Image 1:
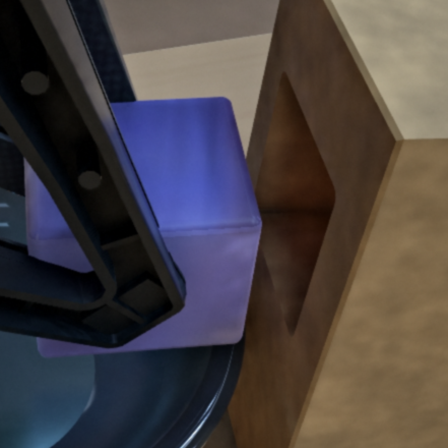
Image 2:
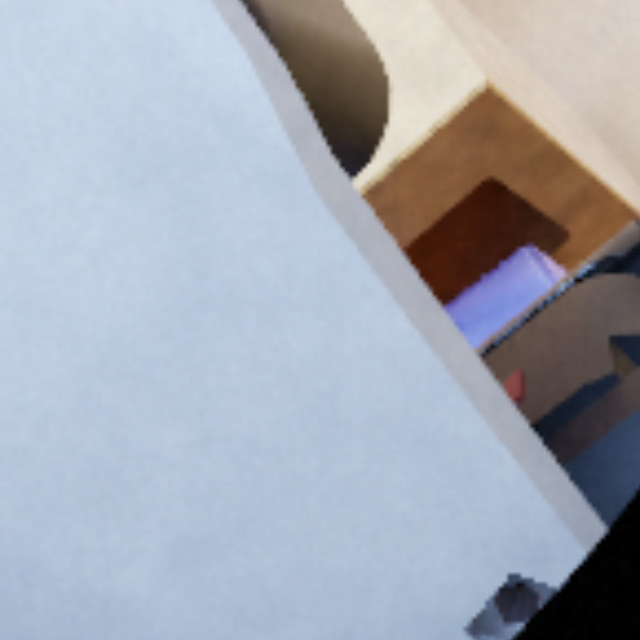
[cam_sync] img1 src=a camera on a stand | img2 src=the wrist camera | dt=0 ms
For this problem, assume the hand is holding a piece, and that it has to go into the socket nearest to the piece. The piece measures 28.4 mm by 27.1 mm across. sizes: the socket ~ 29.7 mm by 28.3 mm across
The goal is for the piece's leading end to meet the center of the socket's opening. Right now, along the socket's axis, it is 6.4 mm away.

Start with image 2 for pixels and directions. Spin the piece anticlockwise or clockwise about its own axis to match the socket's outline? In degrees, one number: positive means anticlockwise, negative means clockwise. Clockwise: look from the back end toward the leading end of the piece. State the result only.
3.3
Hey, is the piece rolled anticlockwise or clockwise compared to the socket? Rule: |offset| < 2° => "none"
clockwise
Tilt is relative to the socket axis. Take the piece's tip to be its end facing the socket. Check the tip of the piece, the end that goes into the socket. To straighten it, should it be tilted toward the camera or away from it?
Away from it
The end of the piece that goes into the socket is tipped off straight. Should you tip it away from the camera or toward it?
away
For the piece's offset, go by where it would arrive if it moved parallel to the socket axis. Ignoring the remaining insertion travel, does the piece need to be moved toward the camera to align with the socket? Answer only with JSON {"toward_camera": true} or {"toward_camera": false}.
{"toward_camera": true}
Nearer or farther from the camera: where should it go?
nearer
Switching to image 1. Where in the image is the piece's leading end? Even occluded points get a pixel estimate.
(237, 220)
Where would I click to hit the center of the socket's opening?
(287, 204)
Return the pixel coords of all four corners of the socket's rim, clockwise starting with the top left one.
(283, 66), (337, 194), (291, 341), (250, 211)
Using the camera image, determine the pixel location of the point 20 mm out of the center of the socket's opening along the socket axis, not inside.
(156, 208)
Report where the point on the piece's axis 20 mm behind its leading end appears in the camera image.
(107, 228)
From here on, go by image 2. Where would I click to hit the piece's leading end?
(488, 317)
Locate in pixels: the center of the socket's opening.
(463, 267)
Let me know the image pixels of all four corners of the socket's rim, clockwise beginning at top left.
(341, 301), (490, 174), (574, 235), (440, 347)
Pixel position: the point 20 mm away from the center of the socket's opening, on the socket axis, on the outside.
(531, 369)
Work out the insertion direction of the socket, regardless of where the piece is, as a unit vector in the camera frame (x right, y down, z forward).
[-0.49, -0.63, 0.60]
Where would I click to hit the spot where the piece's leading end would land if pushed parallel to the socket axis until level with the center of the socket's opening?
(468, 286)
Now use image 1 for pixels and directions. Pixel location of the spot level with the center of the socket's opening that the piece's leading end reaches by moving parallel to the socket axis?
(277, 219)
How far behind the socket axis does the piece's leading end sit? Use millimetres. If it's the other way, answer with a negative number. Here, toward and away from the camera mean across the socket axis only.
5.3
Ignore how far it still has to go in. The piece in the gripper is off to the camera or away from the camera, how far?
Away from the camera, 5.3 mm.
